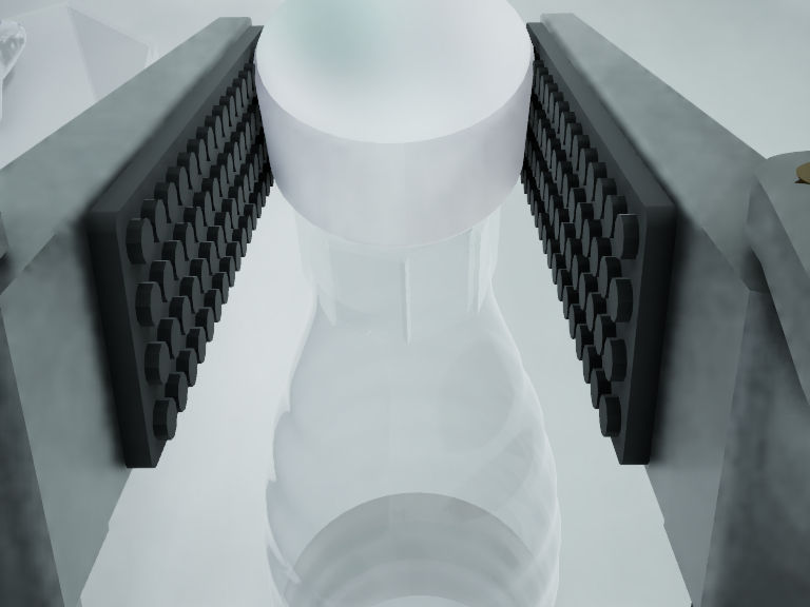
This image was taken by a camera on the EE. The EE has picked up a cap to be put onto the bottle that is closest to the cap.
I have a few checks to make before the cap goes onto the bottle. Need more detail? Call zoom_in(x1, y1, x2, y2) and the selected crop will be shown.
zoom_in(220, 10, 620, 410)
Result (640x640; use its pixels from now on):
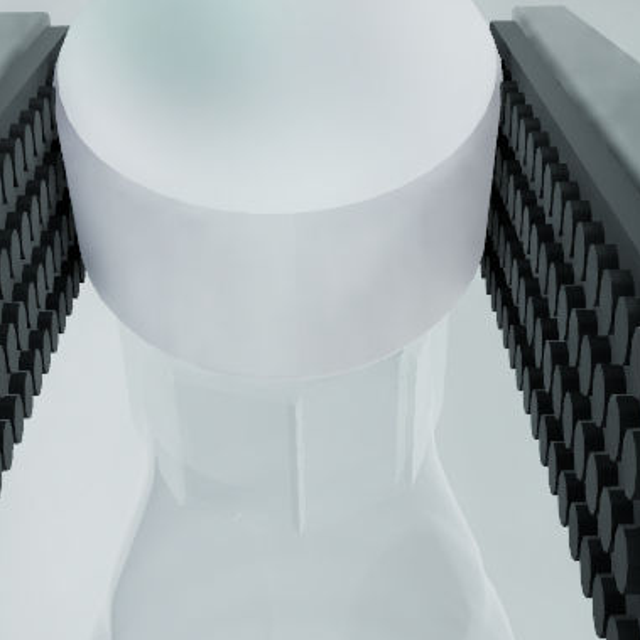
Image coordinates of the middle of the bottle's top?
(282,288)
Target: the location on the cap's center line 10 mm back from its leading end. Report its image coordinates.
(279,145)
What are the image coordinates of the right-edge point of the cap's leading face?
(480,231)
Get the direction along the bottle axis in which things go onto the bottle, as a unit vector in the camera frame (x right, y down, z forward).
[0.02, 0.68, 0.73]
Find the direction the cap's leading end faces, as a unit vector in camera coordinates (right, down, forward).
[0.01, 0.59, 0.81]
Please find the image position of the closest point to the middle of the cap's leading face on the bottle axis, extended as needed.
(281,257)
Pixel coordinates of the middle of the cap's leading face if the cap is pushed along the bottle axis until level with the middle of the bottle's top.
(283,268)
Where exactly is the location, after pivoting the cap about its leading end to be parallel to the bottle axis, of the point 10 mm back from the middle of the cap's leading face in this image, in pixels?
(279,136)
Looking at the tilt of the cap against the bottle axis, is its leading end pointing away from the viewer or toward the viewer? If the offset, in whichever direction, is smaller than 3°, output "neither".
away
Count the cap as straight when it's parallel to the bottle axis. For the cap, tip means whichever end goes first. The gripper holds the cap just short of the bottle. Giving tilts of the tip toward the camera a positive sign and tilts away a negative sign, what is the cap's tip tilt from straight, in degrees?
-7°
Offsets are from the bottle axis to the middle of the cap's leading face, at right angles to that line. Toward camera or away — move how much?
2.7 mm toward the camera.
